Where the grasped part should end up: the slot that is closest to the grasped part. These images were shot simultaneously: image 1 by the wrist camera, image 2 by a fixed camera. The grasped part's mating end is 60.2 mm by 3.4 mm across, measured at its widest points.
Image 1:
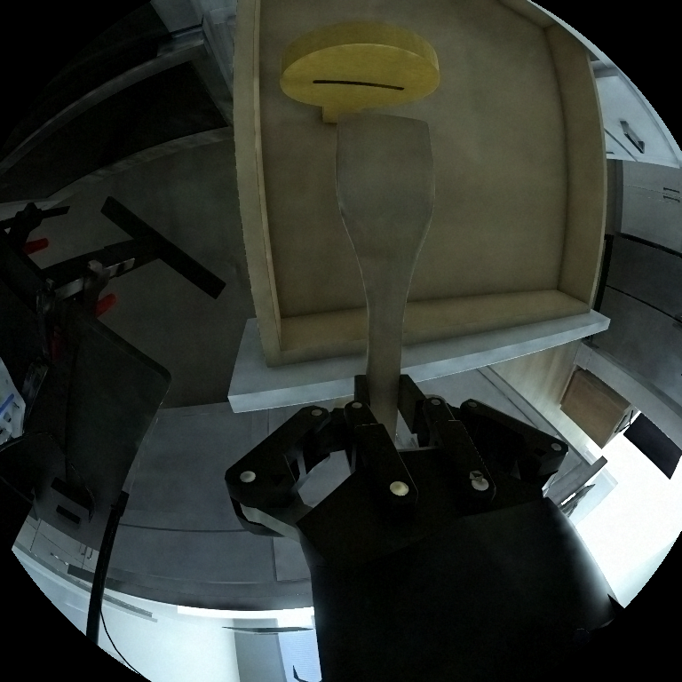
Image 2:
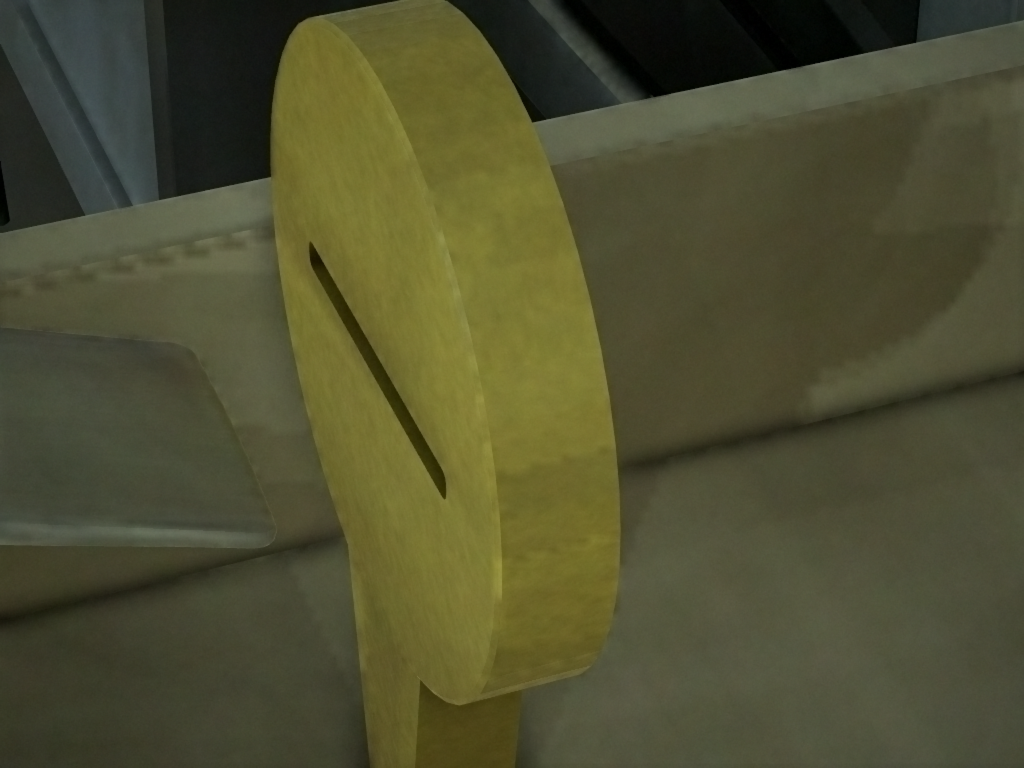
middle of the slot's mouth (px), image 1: (360, 83)
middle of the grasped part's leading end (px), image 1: (383, 114)
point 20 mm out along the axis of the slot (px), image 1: (362, 108)
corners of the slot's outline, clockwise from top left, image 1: (313, 80), (405, 88), (402, 90), (312, 83)
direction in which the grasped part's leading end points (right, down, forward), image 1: [0.01, -0.98, -0.22]
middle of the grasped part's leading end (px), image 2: (238, 441)
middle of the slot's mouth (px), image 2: (374, 364)
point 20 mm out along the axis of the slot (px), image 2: (243, 393)
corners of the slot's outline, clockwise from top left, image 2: (308, 236), (446, 476), (446, 504), (309, 263)
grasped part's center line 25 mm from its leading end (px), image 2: (63, 433)
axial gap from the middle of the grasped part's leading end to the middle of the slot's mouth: 24.8 mm
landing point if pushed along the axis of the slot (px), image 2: (404, 403)
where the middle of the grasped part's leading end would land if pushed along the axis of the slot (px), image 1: (381, 84)
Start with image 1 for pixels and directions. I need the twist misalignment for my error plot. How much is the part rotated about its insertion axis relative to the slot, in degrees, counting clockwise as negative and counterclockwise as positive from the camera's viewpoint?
10°
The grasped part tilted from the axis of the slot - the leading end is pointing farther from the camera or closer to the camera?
farther
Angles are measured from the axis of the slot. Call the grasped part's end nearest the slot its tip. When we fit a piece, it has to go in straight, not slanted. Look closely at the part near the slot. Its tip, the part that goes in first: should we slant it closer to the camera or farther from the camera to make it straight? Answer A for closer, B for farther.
A
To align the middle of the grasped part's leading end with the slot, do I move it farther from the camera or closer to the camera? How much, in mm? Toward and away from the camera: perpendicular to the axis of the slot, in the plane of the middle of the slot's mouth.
closer, 2.0 mm
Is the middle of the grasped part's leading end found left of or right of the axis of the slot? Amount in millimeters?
right, 13.7 mm
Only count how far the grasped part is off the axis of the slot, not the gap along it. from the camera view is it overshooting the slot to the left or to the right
to the right
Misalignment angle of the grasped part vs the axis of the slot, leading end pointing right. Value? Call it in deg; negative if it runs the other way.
+1
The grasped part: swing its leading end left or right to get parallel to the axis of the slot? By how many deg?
left, 1°
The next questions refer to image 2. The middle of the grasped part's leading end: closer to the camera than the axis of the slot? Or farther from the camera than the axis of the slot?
closer
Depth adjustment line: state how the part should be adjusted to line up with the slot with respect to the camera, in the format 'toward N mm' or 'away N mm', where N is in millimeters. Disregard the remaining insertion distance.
away 12.3 mm
